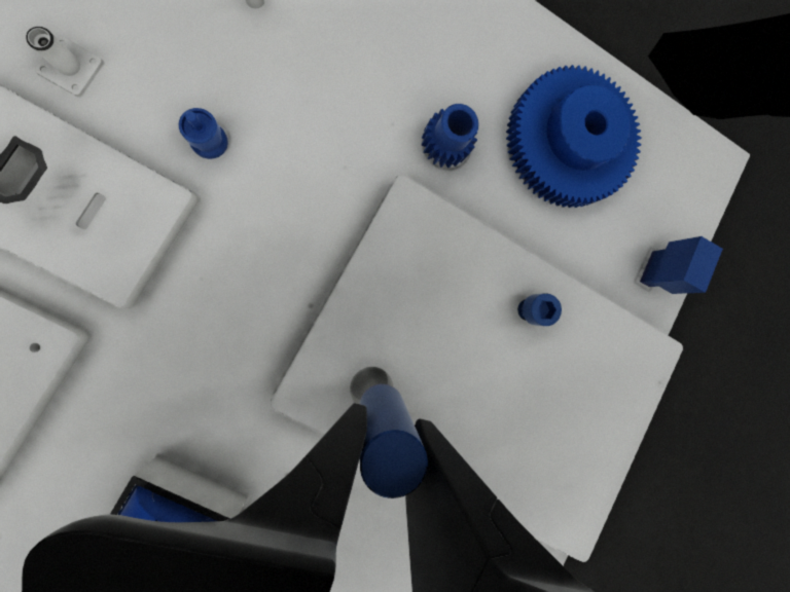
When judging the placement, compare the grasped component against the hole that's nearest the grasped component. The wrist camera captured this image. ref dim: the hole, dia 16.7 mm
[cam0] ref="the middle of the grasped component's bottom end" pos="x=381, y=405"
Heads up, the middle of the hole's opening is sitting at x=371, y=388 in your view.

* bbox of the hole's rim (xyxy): [350, 366, 392, 409]
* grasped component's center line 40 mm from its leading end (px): x=390, y=448
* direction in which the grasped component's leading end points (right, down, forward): [-0.09, 0.01, 1.00]
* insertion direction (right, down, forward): [-0.17, 0.03, 0.99]
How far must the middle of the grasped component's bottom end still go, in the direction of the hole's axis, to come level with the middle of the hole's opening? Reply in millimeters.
Can't tell exactly from nearly end-on: about 1 to 17 mm. A side view would help.
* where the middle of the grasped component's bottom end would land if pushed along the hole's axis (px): x=377, y=397
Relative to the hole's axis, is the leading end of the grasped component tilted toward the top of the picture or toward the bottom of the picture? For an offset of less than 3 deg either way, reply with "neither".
neither
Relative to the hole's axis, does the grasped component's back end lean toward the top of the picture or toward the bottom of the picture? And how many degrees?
down, 1 deg
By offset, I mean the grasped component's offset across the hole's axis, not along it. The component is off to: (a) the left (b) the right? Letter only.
b
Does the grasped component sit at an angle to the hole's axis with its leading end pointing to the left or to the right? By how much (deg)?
right, 4 deg
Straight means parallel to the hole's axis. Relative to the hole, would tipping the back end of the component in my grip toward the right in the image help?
Yes
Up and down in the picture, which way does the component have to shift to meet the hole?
Up
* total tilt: 4 deg
